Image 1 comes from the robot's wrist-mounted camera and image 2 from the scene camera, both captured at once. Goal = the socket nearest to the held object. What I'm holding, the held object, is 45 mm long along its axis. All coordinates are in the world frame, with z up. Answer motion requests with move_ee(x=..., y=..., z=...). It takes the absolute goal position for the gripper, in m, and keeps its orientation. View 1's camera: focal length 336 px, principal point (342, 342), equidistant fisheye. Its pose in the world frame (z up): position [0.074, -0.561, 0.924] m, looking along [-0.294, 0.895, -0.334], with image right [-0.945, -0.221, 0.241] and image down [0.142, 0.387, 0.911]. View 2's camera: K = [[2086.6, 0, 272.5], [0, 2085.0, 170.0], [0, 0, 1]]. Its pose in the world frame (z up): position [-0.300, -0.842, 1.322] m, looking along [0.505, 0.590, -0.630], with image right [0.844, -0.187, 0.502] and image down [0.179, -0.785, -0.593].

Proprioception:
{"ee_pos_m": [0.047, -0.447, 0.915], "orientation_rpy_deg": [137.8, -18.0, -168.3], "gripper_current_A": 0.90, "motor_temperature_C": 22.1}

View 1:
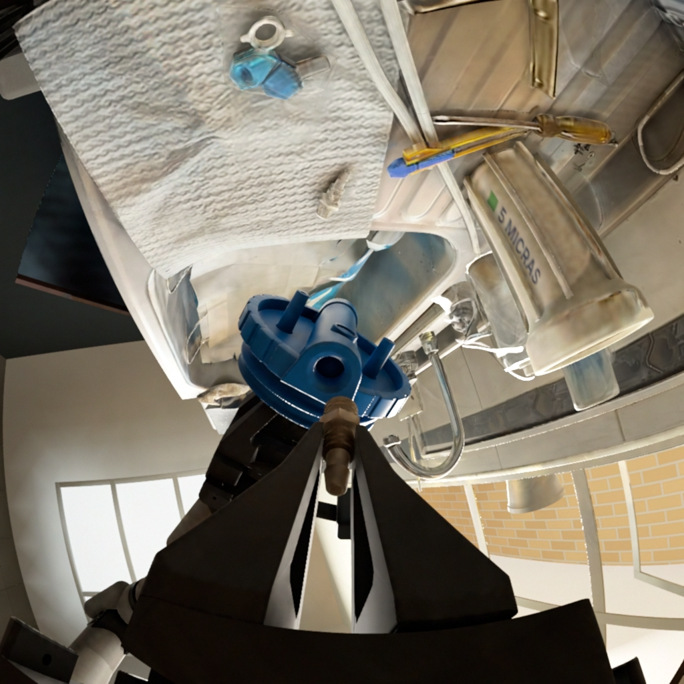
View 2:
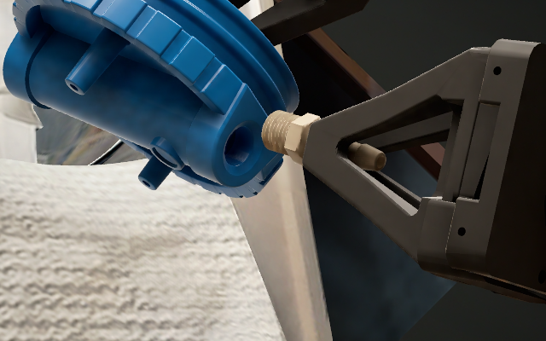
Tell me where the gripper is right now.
[0.047, -0.447, 0.915]
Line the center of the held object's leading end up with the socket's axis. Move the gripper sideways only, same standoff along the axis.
move_ee(x=0.052, y=-0.452, z=0.906)
